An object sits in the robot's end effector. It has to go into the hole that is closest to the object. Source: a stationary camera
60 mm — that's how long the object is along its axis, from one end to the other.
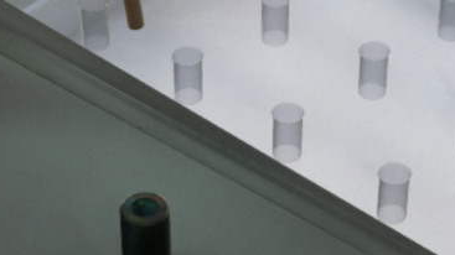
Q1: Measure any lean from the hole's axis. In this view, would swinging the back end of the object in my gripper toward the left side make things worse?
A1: Yes

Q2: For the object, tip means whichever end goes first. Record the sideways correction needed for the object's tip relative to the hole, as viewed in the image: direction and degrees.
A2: Left, 7.2°

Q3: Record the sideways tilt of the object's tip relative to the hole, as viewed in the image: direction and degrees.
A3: Right, 7.2°

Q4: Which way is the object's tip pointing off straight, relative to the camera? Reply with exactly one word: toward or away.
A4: toward

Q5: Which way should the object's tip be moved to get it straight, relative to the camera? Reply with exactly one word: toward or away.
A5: away

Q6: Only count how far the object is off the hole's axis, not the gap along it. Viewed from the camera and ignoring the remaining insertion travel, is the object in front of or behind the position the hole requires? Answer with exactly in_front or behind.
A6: behind

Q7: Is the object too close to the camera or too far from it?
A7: Too far
